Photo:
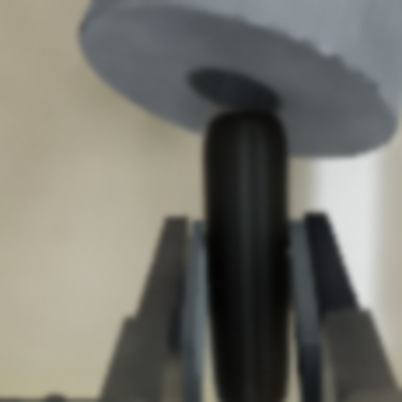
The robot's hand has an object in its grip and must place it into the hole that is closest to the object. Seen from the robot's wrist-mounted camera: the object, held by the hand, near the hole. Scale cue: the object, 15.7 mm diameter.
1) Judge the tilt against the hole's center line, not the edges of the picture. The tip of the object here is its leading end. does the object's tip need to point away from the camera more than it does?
yes
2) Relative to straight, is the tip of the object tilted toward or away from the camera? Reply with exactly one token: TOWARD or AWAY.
TOWARD
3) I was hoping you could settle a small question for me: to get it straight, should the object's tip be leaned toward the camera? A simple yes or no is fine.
No
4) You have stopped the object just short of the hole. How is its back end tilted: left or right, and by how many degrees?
Right, 18°
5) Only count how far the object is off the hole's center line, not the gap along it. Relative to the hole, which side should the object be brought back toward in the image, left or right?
Left
